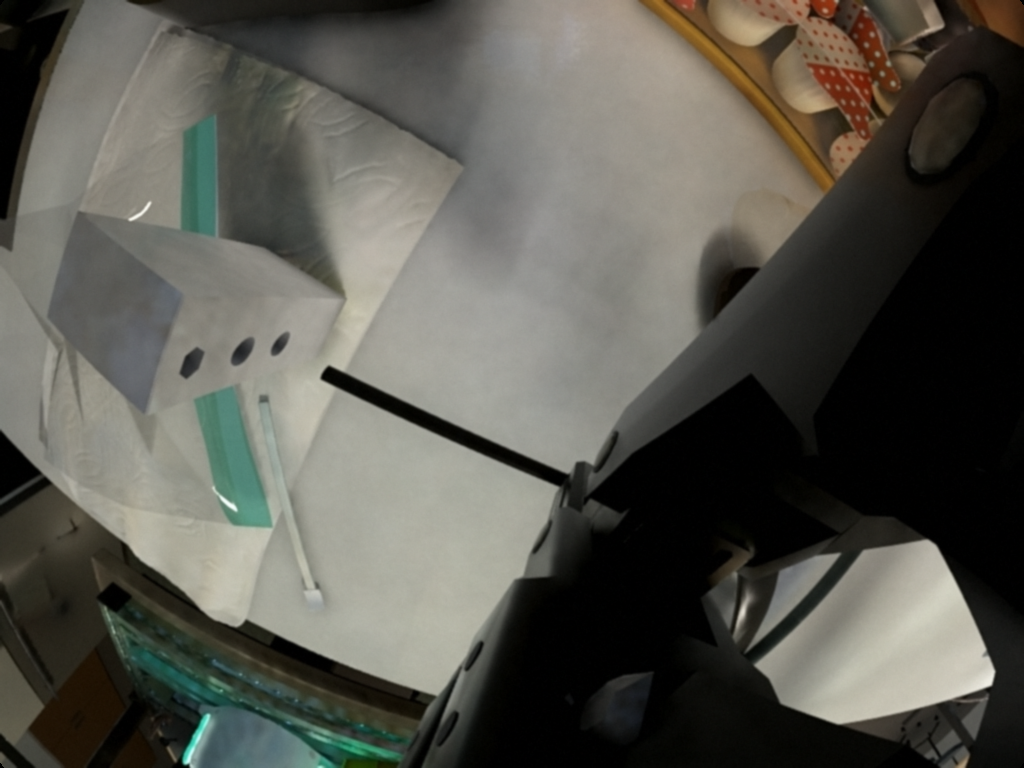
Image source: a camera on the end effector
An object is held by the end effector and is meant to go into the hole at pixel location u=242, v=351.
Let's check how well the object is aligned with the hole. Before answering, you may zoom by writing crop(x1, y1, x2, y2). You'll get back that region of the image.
crop(170, 180, 440, 450)
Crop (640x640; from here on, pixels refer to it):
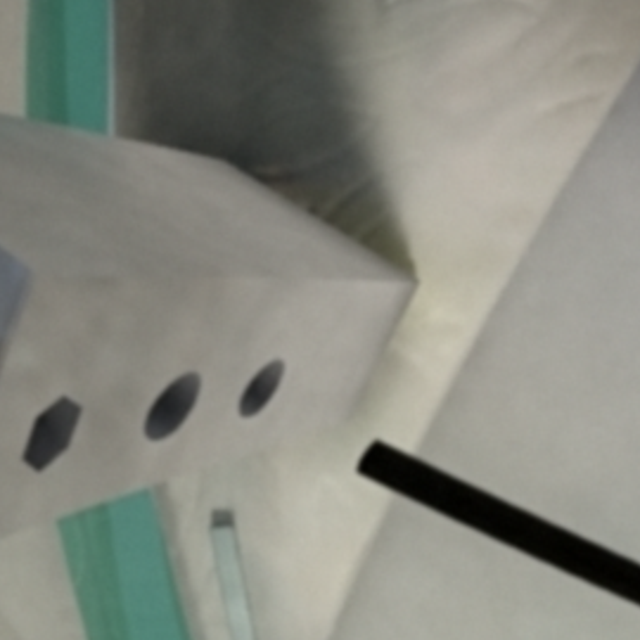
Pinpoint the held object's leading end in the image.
[367, 456]
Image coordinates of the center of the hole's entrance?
[172, 406]
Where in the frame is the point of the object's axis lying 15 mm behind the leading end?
[505, 523]
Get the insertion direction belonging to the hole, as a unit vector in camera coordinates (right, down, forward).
[-0.85, -0.51, -0.12]
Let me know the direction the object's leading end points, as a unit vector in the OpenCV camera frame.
[-0.89, -0.42, -0.15]
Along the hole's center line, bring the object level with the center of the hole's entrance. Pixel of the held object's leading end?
[196, 344]
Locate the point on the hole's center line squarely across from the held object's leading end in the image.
[339, 518]
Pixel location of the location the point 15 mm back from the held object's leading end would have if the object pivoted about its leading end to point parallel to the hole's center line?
[498, 537]
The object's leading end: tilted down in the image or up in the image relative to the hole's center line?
Down
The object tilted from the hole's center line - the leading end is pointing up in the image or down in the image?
Down
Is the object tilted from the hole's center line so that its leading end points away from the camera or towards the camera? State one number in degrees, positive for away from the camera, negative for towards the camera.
-1
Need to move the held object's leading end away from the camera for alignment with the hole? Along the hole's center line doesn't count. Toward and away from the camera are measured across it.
Yes
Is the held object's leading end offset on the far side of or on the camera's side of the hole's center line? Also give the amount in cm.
0.3 cm to the camera's side
